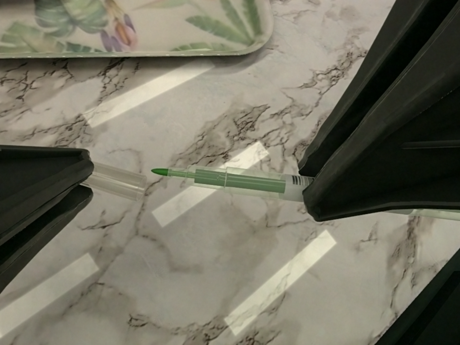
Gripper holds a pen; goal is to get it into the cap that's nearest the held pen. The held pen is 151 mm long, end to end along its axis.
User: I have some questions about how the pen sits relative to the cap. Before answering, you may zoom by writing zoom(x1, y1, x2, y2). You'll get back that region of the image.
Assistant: zoom(110, 100, 220, 210)
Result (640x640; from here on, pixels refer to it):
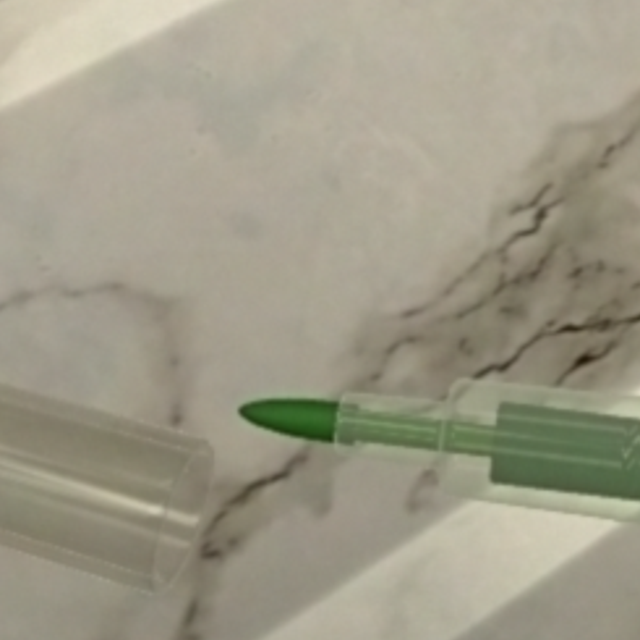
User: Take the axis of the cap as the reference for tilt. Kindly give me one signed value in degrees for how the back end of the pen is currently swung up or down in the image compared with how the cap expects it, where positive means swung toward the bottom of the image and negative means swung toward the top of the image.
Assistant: -10°
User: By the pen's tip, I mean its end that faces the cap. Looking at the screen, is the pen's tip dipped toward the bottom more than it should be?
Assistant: Yes
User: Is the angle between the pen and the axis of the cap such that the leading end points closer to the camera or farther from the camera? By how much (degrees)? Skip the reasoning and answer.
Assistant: closer, 3°
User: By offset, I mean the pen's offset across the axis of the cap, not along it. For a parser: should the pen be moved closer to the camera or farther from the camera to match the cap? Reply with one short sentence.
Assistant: It should be moved farther from the camera.
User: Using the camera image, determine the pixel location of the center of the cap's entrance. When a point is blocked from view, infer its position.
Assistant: (183, 517)
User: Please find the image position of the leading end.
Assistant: (237, 410)
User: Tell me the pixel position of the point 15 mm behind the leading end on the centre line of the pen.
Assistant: (479, 440)
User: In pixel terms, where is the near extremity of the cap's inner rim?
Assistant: (167, 514)
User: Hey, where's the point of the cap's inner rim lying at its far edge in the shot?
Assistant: (199, 519)
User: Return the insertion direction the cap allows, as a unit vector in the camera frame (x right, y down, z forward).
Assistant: [-0.96, -0.28, -0.02]
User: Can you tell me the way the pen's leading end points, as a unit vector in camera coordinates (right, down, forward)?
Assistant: [-0.99, -0.12, -0.08]
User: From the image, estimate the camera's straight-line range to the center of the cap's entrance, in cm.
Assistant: 12.1 cm
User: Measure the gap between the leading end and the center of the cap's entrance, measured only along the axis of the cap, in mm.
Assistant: 2 mm
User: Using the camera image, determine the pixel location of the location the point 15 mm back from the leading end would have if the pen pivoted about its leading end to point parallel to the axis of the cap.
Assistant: (470, 478)
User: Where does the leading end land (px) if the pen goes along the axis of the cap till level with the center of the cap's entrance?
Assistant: (200, 399)
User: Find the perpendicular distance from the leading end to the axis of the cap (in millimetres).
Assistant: 9 mm
